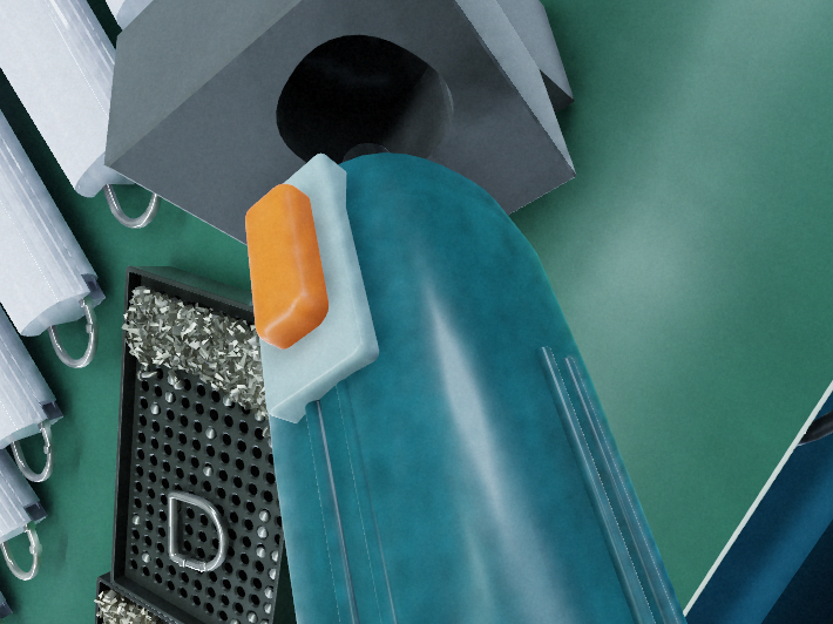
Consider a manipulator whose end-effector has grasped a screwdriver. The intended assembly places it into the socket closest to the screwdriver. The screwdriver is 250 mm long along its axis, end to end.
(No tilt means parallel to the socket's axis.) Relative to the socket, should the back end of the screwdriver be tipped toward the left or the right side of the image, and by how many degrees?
Toward the left side, 4 degrees
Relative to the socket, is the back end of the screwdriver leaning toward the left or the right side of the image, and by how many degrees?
Toward the right side, 4 degrees
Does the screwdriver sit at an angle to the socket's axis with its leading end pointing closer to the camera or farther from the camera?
farther
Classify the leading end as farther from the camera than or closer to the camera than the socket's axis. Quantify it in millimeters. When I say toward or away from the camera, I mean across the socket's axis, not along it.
7.2 mm farther
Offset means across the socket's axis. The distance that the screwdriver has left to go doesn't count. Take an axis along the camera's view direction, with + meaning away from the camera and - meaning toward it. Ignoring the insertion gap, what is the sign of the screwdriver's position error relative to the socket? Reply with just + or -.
+
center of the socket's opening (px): [367, 118]
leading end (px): [367, 164]
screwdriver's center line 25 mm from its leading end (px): [395, 268]
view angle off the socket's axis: 40 degrees
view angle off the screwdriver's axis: 38 degrees
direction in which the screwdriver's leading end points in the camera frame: [-0.27, -0.82, 0.51]
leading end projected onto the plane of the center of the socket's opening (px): [366, 153]
